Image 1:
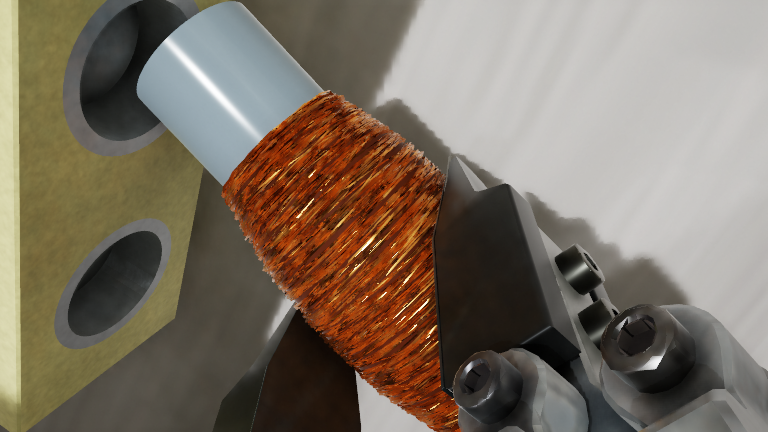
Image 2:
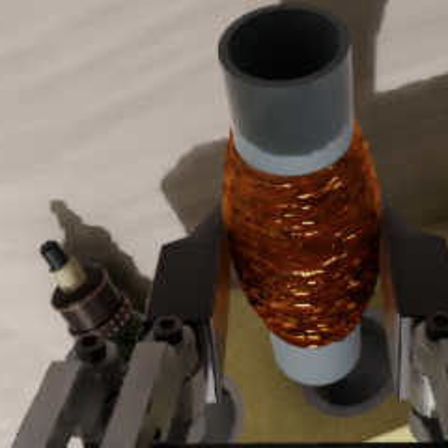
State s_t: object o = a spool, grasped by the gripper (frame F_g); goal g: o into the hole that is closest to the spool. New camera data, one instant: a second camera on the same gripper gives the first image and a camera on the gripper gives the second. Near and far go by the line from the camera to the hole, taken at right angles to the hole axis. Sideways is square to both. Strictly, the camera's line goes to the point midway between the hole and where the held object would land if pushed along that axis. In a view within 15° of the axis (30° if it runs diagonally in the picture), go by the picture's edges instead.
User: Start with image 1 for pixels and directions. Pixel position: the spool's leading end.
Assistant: [194, 54]
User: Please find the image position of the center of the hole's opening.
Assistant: [142, 73]
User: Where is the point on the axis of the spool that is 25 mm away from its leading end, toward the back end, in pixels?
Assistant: [290, 156]
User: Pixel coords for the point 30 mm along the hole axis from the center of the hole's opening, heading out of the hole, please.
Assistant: [280, 147]
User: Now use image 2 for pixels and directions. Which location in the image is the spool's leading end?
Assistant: [316, 345]
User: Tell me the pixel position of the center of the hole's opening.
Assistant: [349, 359]
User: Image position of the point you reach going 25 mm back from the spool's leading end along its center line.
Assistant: [311, 295]
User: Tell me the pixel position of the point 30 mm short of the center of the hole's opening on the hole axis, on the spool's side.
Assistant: [304, 316]
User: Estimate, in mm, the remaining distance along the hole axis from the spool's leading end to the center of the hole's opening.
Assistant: 7.2 mm
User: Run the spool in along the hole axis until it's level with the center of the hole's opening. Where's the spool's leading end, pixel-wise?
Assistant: [327, 355]
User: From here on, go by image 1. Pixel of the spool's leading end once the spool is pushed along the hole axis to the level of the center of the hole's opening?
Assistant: [162, 37]
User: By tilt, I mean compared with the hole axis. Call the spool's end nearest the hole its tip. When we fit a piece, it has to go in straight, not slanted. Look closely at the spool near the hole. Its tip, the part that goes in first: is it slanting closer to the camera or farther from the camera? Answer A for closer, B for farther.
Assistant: A
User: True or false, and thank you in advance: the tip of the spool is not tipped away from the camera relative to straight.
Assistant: True
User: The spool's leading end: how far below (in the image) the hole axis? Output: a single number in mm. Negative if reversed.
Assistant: -7.3
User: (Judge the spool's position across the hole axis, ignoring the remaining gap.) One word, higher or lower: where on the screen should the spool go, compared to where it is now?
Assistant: lower
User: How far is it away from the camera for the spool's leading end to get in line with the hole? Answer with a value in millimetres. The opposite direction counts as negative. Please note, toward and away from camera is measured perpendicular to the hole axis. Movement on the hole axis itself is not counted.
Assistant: -0.7
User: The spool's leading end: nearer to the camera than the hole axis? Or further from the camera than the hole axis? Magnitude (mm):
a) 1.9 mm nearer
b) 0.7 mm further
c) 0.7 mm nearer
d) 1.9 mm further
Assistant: b
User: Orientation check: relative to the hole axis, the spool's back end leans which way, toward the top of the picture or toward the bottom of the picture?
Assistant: Down
